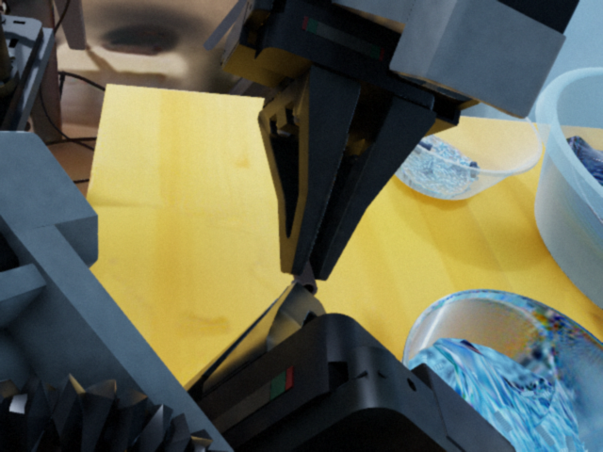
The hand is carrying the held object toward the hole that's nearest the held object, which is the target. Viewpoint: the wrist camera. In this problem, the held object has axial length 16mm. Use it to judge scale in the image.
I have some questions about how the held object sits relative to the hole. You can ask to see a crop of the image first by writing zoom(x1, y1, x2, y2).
zoom(250, 240, 350, 340)
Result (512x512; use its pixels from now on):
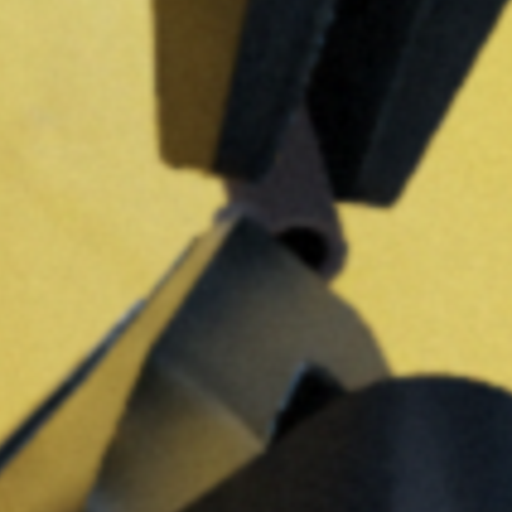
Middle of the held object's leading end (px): (239, 224)
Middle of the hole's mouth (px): (296, 258)
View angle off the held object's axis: 38 degrees
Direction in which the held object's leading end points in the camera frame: [0.04, -0.52, 0.86]
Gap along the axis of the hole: 1.8 mm
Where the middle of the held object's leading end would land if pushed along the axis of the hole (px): (236, 209)
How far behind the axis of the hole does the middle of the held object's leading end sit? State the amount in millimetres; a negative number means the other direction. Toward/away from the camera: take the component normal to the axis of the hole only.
-6.2
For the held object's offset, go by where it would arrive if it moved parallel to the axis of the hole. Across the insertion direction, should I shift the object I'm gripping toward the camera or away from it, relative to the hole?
I should shift it away from the camera.
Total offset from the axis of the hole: 7.3 mm
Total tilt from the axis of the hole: 11 degrees
